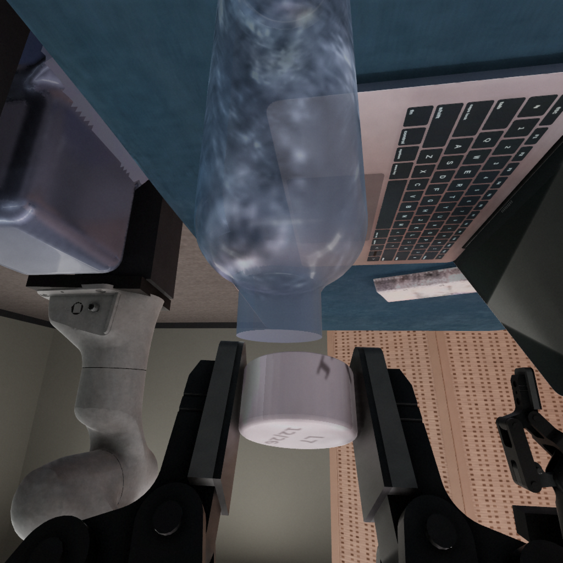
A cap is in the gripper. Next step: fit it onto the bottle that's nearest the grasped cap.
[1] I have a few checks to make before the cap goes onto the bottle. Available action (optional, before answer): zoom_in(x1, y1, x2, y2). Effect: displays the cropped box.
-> zoom_in(200, 240, 430, 470)
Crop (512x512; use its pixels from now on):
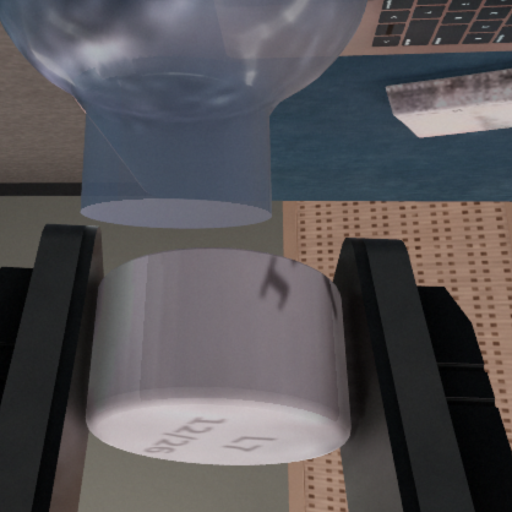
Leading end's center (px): (218, 299)
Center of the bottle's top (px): (175, 215)
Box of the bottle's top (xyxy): [81, 198, 271, 228]
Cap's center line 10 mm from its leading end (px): (216, 376)
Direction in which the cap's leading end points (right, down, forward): [0.05, -0.79, 0.61]
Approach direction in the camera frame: [0.02, -0.95, 0.31]
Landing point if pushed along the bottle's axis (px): (218, 217)
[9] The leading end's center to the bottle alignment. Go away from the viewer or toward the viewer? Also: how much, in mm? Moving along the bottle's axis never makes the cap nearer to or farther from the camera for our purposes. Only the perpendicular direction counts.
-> 1.4 mm toward
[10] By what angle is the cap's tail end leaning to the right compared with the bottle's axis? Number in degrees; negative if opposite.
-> -1
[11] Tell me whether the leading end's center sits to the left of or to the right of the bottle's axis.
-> Right
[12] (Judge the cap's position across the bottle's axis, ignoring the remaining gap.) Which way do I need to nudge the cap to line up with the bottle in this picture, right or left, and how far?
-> Left, 5.9 mm
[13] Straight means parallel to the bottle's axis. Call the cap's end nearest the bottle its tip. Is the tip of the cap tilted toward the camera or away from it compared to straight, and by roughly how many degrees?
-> Away from the camera, 19°
